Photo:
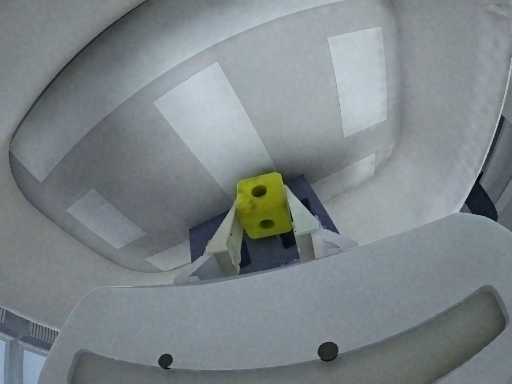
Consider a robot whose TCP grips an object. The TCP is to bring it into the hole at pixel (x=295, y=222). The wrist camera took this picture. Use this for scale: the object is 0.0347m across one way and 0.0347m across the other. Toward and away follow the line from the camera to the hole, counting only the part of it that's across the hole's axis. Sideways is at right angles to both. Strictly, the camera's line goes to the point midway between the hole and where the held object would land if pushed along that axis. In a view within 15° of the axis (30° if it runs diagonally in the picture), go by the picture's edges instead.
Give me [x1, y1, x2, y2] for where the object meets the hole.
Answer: [170, 140, 340, 310]
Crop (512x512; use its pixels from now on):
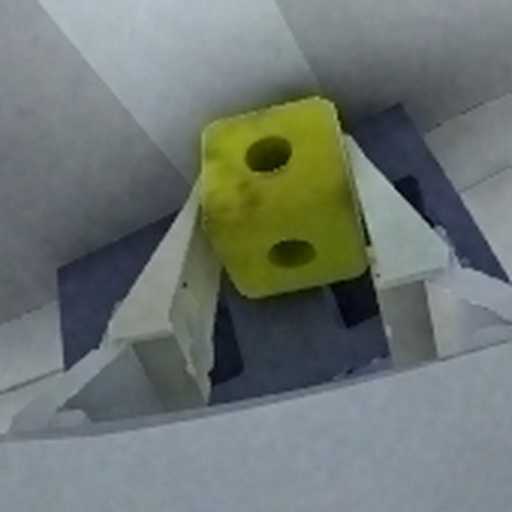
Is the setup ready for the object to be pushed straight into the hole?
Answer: No. Swing the object's tail end 7° to the left, pivoting on its leading end. Twist it 11° anticlockwise, as seen from its tail end. Move the object 17.2 mm to the right and 13.6 mm toward the viewer. Then push it straight in.
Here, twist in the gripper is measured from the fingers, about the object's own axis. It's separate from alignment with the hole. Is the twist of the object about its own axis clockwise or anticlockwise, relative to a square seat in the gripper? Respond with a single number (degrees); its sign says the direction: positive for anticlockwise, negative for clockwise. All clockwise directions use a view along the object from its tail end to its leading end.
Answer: -2
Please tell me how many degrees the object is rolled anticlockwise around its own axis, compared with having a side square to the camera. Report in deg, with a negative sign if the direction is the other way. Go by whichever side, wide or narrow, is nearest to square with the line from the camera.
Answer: -11
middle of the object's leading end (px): [300, 238]
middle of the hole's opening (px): [379, 248]
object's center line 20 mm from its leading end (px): [283, 192]
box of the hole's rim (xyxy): [298, 172, 469, 332]
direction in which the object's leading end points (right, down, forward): [0.26, 0.66, 0.70]
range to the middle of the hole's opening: 17.6 cm
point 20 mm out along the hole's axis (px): [359, 206]
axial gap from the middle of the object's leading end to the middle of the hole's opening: 2.7 mm
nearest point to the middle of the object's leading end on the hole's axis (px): [376, 243]
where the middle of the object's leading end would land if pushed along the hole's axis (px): [303, 243]
